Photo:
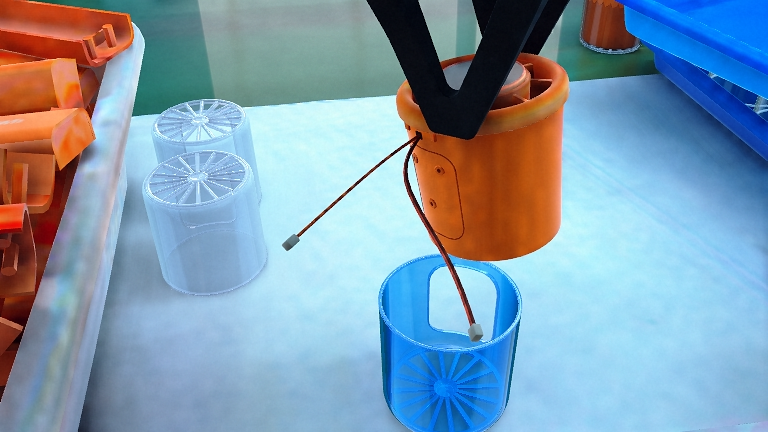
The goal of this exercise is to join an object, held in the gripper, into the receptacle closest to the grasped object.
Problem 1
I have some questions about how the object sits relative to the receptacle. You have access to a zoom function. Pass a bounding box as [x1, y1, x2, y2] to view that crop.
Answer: [250, 20, 590, 360]
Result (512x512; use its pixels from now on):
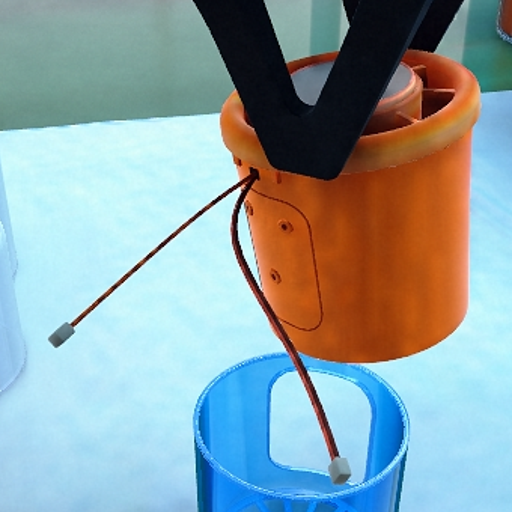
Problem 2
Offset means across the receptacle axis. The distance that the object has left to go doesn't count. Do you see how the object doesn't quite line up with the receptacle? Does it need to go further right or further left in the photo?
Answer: It needs to go further left.
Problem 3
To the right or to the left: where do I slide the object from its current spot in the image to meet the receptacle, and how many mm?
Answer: To the left, 15 mm
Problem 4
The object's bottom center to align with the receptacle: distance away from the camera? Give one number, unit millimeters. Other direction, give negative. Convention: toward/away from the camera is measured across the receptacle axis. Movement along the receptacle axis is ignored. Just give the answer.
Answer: -10
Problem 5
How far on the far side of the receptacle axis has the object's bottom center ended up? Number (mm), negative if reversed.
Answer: +10
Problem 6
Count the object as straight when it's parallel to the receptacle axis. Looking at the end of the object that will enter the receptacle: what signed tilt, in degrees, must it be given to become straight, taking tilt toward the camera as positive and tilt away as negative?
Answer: -4°
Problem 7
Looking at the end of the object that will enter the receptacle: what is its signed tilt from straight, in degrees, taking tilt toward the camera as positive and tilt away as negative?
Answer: 4°
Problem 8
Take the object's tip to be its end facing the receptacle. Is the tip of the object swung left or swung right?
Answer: It's swung right.
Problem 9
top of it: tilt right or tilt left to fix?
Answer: right
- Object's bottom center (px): (366, 305)
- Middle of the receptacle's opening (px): (300, 419)
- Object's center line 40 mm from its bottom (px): (352, 160)
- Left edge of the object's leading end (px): (268, 311)
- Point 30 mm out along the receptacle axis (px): (304, 328)
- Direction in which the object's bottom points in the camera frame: [0.16, 0.84, 0.52]
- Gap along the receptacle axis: 31 mm
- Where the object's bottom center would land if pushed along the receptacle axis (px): (358, 398)
